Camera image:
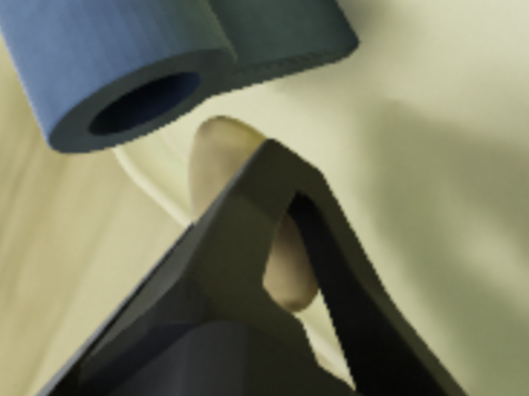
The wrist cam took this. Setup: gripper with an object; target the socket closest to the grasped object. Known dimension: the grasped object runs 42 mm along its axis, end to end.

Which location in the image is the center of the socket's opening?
(145, 104)

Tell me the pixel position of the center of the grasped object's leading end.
(208, 118)

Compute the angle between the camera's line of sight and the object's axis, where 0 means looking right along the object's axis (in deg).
76°

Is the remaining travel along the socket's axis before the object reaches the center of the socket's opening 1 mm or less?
no

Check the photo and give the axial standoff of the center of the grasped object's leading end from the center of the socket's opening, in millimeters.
6 mm

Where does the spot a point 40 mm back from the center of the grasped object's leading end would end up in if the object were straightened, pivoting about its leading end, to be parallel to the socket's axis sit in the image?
(298, 298)

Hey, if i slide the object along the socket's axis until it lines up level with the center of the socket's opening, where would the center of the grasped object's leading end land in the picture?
(195, 92)

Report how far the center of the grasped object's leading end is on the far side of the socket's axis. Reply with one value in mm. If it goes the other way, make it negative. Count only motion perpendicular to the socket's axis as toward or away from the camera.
8
